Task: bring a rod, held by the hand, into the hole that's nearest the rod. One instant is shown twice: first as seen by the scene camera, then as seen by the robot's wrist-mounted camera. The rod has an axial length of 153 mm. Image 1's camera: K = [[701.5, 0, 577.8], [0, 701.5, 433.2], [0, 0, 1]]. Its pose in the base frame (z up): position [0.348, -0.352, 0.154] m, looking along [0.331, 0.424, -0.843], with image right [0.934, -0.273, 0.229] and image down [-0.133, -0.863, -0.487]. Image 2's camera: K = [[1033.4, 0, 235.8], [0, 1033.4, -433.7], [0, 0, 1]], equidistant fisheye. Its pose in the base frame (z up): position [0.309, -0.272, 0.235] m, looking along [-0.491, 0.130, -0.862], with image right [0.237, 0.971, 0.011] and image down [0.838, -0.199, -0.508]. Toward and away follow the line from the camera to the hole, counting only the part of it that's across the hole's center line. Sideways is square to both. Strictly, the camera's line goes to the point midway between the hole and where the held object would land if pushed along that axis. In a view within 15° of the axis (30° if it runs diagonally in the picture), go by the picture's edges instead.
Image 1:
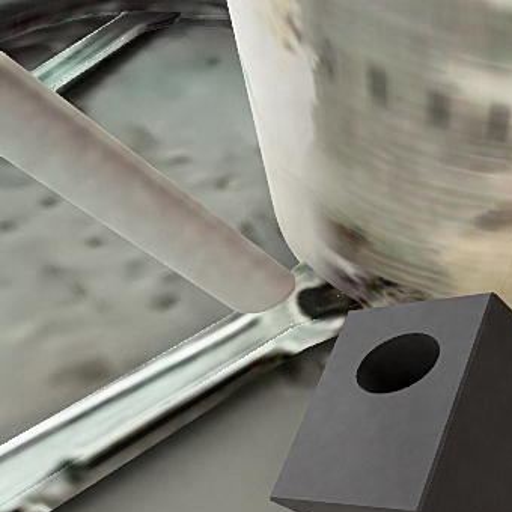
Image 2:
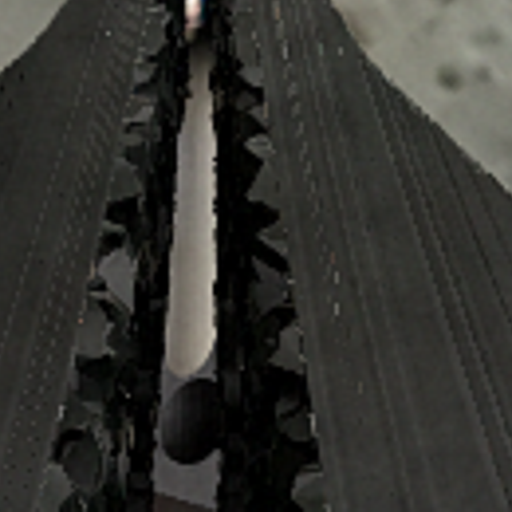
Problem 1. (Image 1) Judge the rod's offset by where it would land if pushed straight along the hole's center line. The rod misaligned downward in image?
Yes

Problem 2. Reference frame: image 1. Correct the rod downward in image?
No

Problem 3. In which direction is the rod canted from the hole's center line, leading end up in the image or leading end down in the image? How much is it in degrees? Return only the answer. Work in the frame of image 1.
Down, 0.3°

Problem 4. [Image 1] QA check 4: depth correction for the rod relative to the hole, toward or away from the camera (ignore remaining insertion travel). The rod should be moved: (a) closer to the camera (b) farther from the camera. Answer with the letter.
a
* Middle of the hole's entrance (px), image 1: [396, 363]
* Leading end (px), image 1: [268, 295]
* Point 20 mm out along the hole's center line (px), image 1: [292, 286]
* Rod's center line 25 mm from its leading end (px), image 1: [72, 156]
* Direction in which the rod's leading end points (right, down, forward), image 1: [0.49, 0.44, 0.75]
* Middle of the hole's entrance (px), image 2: [195, 420]
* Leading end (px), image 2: [190, 344]
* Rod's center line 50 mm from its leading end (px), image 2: [198, 131]
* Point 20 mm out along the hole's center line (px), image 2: [195, 365]
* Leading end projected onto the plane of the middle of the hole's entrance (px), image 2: [190, 403]
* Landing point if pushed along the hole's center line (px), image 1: [379, 374]
